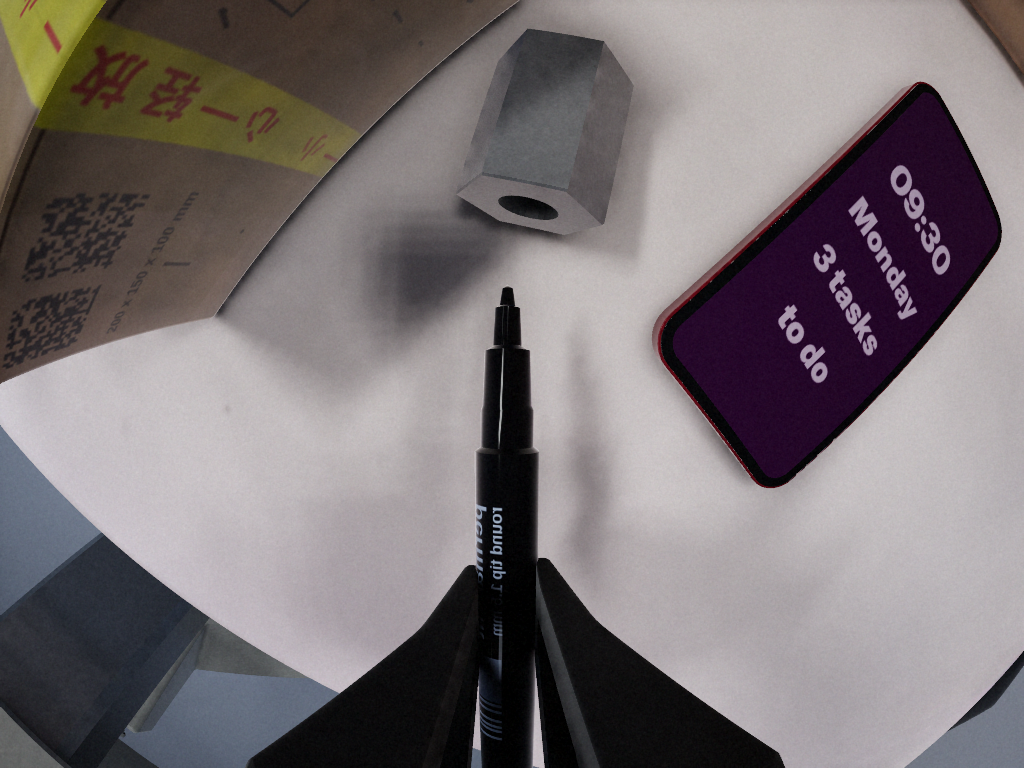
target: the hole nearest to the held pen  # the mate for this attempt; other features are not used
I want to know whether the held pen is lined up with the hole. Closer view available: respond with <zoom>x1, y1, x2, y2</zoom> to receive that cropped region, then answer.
<zoom>350, 170, 670, 490</zoom>
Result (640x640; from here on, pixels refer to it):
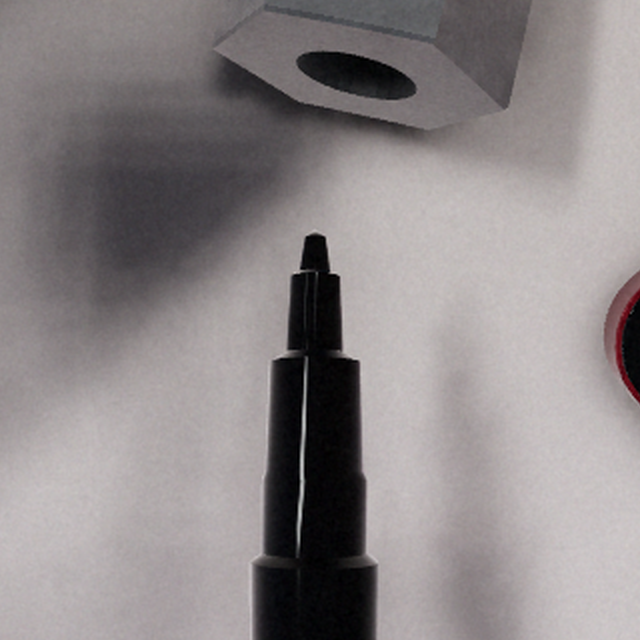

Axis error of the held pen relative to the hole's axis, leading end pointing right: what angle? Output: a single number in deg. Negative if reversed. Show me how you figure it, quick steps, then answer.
Leading end at (315, 228)
30 mm back along its center line: (314, 498)
If it were straight, that would be at (250, 488)
The difference has a component of 64.0 px right
At about 9.03 px/mm, that's 64.0 / 9.03 = 7.1 mm
Its tail end leans asin(7.1 / 30) = 14° that way, so its leading end points left
Answer: -14

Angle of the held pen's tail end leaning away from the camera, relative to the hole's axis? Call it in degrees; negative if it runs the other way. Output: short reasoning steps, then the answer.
If it were straight, the held pen would be seen about 81° from end-on
It's seen about 76° from end-on
Its tail end leans 81 - 76 = 5° closer to the camera, so its leading end points farther from the camera
Answer: -5

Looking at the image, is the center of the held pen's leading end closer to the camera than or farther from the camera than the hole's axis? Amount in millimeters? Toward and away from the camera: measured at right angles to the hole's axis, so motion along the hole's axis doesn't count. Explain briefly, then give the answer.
Leading end at (315, 228), hole at (356, 76)
Gap along the axis ≈ 19.9 mm
Pushed straight in, it lands at (357, 66)
Its miss has a component of 9.7 px closer to the camera
Scale that way ≈ 2.72 px/mm
Offset = 9.7 / 2.72 = 3.6 mm
Answer: closer, 3.6 mm
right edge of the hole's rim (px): (416, 92)
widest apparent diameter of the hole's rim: 124 px
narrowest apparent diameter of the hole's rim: 39 px
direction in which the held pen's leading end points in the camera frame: [0.00, -1.00, 0.03]
